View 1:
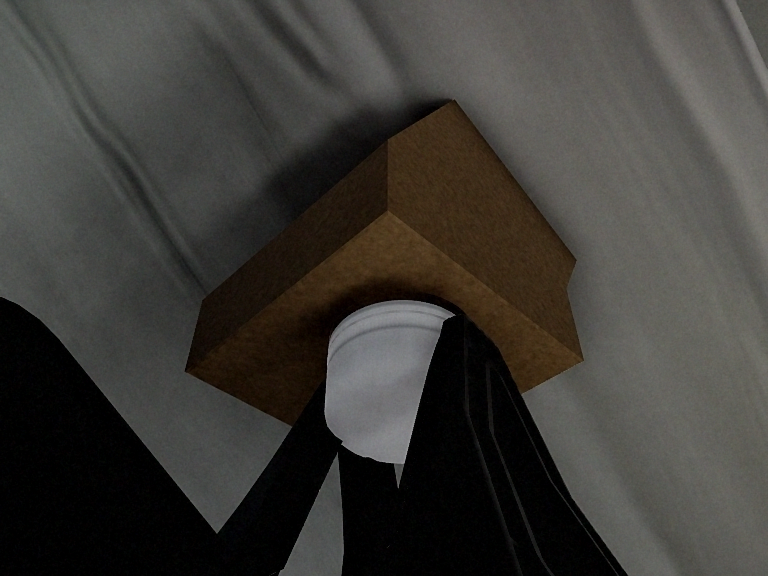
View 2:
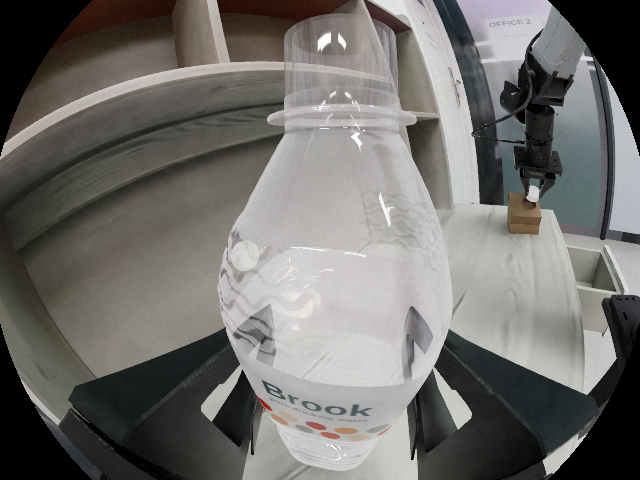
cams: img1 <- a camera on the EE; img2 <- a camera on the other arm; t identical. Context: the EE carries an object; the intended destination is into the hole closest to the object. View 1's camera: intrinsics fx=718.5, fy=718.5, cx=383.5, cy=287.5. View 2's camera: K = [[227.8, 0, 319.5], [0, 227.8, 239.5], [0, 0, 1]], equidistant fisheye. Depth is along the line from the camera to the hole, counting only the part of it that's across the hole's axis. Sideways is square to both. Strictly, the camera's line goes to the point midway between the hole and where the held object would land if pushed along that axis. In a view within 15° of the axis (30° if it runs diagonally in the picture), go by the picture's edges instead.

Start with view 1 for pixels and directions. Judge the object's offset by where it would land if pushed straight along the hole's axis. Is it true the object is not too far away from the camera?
Yes

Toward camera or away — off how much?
12 mm toward the camera.

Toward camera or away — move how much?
12 mm away from the camera.
